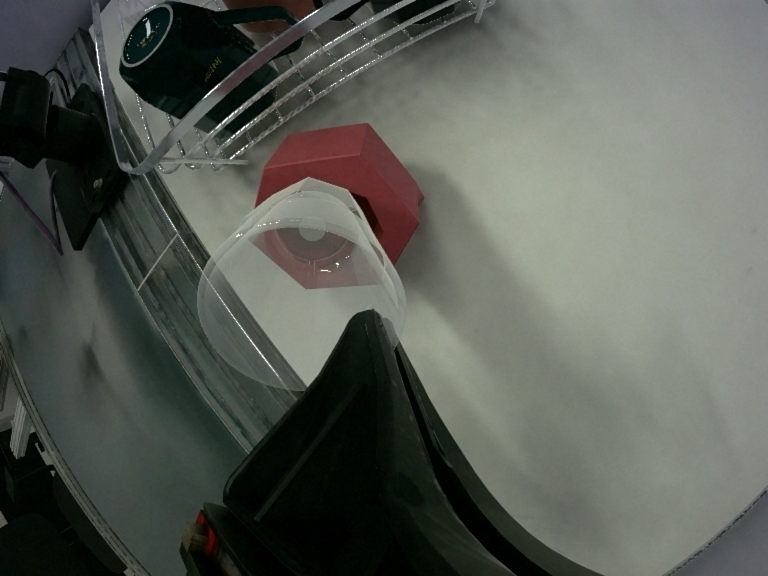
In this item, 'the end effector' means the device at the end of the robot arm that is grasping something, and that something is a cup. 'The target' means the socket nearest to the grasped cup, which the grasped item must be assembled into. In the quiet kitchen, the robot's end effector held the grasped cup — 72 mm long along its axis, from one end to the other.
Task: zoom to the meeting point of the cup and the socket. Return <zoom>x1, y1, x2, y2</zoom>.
<zoom>140, 70, 490, 420</zoom>
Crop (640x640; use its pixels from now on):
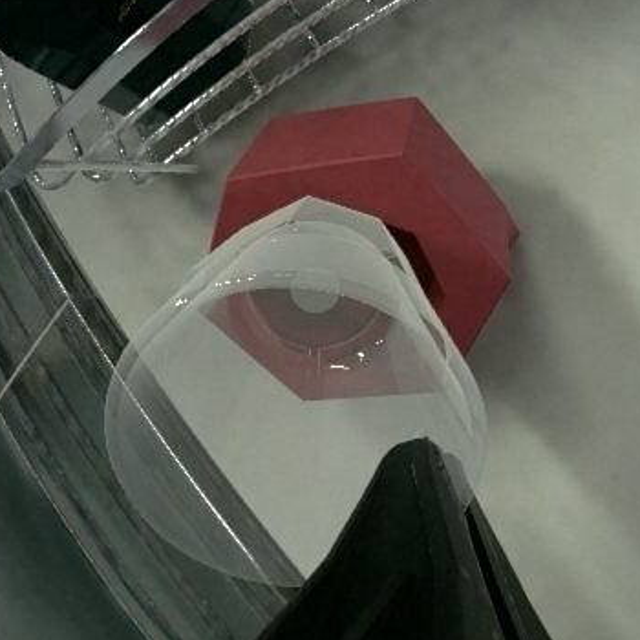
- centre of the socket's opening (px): (344, 294)
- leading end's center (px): (315, 285)
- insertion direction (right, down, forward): [0.04, -0.70, 0.72]
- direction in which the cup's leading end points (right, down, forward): [-0.11, -0.54, 0.83]
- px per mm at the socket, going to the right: 3.6
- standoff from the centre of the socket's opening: 10.6 mm
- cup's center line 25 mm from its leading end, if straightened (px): (295, 348)
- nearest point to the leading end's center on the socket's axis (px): (338, 318)
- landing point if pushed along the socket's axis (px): (323, 263)
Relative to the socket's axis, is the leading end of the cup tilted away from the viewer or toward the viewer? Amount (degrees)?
13.4° away
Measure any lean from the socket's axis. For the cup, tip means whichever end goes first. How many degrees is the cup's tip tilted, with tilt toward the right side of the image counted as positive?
-4.4°
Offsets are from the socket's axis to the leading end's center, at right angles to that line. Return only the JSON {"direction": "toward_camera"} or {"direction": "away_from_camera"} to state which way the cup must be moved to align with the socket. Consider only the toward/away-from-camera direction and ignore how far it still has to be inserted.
{"direction": "away_from_camera"}
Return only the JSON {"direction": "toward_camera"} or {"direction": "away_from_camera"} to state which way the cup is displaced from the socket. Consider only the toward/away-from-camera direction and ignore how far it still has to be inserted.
{"direction": "toward_camera"}
